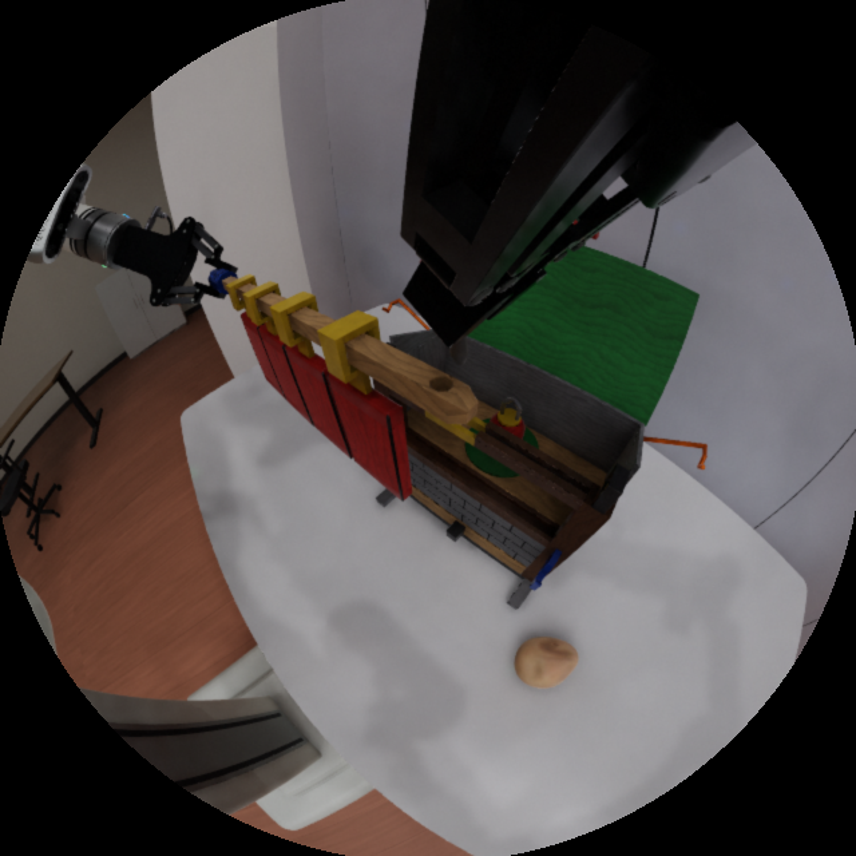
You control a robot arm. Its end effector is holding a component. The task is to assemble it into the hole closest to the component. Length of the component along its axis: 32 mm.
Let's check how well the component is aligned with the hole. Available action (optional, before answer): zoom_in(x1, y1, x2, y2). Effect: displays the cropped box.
zoom_in(390, 290, 530, 430)
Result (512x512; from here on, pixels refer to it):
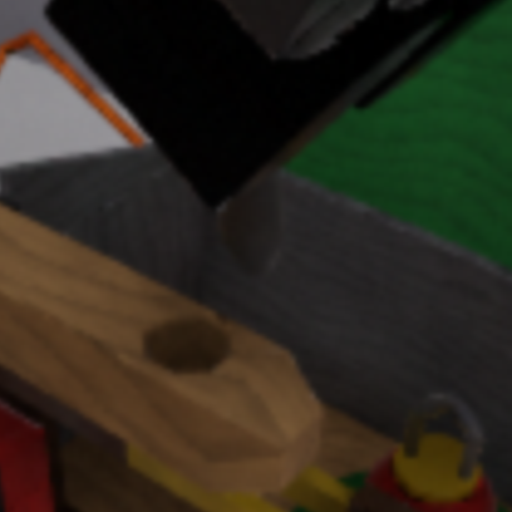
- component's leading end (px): (258, 271)
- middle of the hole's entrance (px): (187, 343)
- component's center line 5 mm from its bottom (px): (251, 217)
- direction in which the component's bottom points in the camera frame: [0.17, 0.71, 0.69]
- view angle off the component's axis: 58 degrees
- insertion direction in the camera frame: [0.03, 0.67, 0.74]
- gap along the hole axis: 1.3 mm
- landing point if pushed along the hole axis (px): (257, 284)
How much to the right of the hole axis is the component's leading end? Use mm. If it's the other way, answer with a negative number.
5.3
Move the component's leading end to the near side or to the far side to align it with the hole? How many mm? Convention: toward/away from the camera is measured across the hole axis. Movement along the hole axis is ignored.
near side, 7.7 mm
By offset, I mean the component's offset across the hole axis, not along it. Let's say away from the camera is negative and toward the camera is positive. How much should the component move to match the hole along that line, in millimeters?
+7.7 mm
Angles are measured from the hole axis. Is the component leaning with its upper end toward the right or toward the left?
Its upper end is leaning toward the left.
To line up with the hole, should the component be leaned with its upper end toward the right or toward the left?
Its upper end should be leaned toward the right.
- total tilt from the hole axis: 9 degrees
